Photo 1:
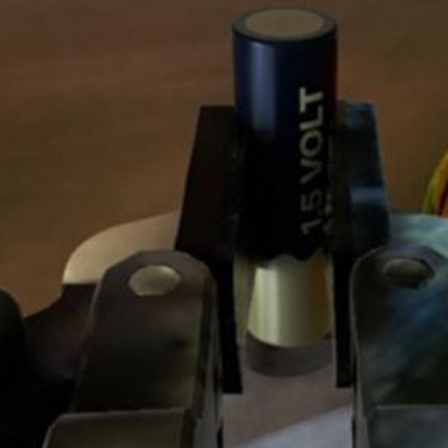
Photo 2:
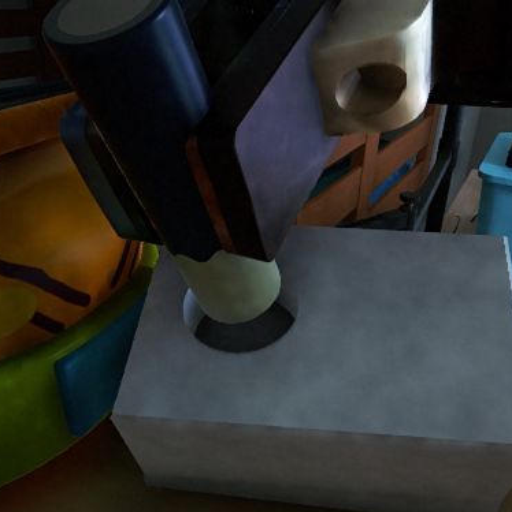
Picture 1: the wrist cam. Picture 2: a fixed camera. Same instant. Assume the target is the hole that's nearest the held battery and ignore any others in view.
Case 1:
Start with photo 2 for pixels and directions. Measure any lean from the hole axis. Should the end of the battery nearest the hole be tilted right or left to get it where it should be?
left
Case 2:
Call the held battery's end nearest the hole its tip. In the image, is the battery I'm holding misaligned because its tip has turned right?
Yes
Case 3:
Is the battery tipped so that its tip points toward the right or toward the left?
Its tip points toward the right.
